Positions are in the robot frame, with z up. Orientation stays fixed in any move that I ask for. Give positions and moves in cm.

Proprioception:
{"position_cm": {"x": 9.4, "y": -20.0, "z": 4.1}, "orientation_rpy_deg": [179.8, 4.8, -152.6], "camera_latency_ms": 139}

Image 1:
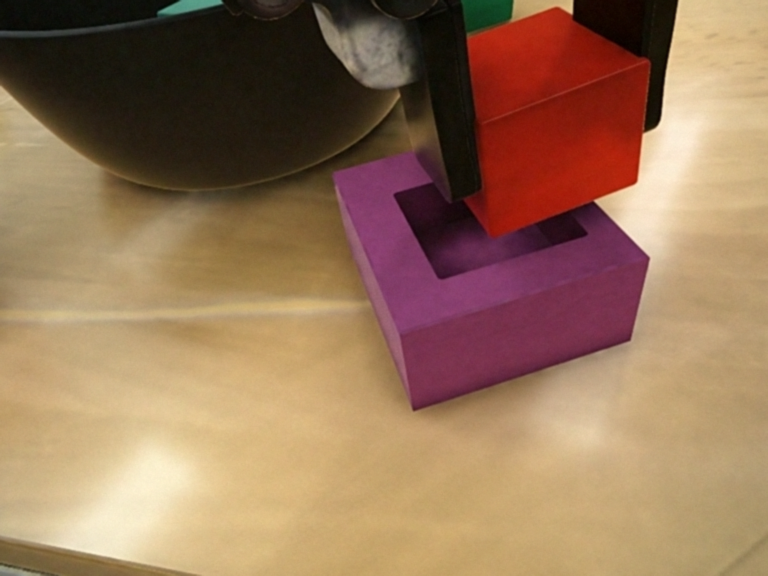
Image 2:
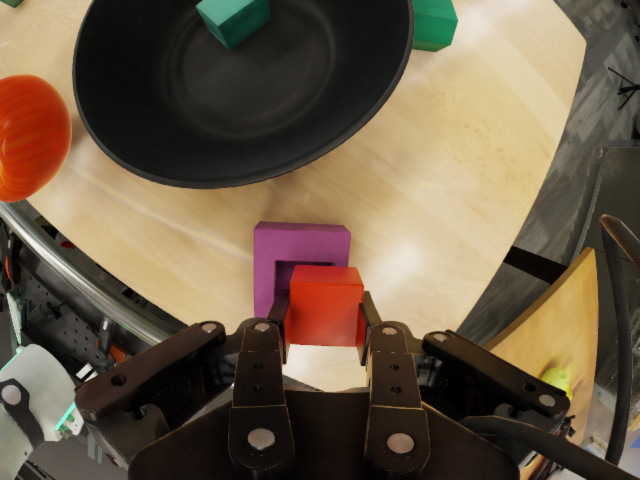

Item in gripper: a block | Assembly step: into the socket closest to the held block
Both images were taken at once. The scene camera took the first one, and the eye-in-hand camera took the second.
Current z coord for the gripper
4.1
